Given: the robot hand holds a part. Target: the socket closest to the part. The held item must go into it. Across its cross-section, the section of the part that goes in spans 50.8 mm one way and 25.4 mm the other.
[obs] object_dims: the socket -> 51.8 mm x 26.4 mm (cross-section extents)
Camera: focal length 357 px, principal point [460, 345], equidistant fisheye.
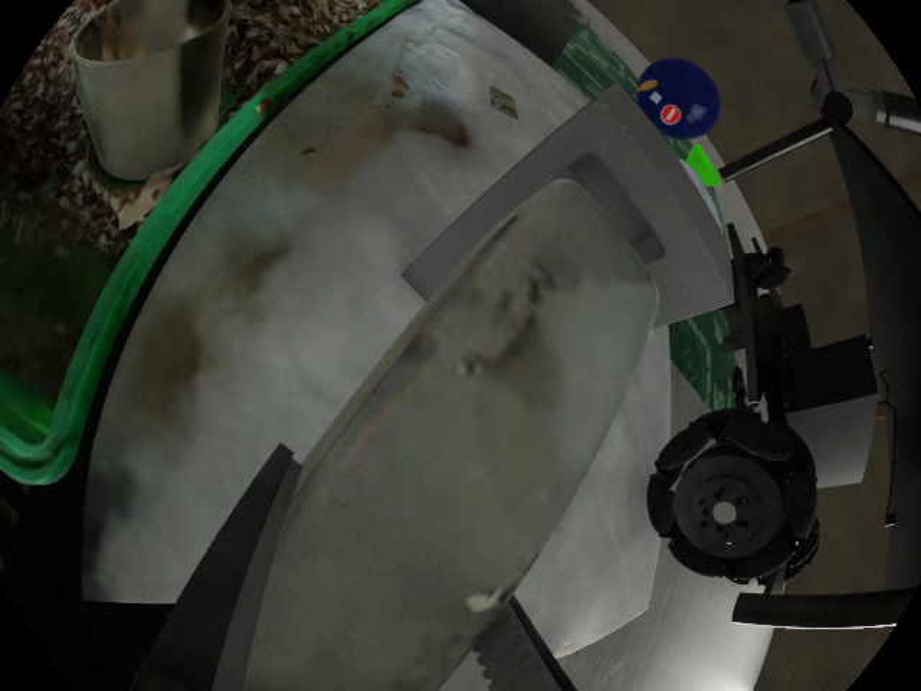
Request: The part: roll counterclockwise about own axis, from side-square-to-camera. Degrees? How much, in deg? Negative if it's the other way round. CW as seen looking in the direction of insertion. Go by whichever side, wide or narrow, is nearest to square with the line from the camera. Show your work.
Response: Across its leading end, its midline runs from [549, 195] to [628, 291]
Square to the camera, that would run from [535, 213] to [648, 279]
So it's rolled about 28° clockwise
Final answer: -28
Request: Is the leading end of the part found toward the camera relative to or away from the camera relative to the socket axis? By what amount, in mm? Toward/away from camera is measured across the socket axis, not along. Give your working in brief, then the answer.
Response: Leading end at [592, 245], socket at [607, 217]
Gap along the axis ≈ 35.3 mm
Pushed straight in, it lands at [612, 198]
Its miss has a component of 19.3 px toward the camera
Scale that way ≈ 2.19 px/mm
Offset = 19.3 / 2.19 = 8.8 mm
Final answer: 8.8 mm toward
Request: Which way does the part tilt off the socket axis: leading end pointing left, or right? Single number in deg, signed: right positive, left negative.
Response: 3
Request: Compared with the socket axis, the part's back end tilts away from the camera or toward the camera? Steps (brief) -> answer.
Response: Leading end at [592, 245]
50 mm back along its center line: [515, 377]
If it were straight, that would be at [533, 369]
The difference has a component of 17.8 px away from the camera
At about 2.38 px/mm, that's 17.8 / 2.38 = 7.5 mm
Its back end leans asin(7.5 / 50) = 9° that way, so its leading end points toward the camera
Final answer: away
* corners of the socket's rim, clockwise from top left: [542, 183], [590, 147], [669, 254], [618, 277]
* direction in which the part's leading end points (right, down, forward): [0.55, -0.76, 0.36]
